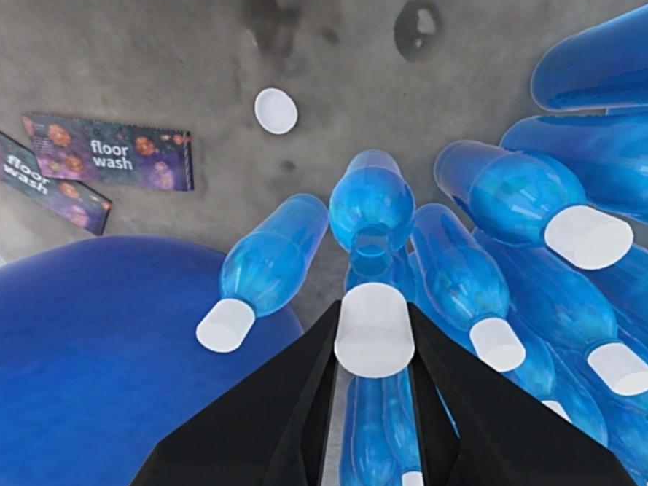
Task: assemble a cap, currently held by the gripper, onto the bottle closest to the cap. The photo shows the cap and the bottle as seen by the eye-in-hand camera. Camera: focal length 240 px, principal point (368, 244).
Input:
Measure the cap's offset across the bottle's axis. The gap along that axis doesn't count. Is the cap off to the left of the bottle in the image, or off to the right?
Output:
It's off to the right.
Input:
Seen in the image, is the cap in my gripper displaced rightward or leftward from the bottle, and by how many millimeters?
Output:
Rightward, 2.0 mm
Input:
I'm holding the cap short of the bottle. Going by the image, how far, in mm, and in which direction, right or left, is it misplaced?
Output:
2.0 mm, right
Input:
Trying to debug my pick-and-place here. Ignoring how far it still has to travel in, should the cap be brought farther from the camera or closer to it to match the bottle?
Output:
Closer
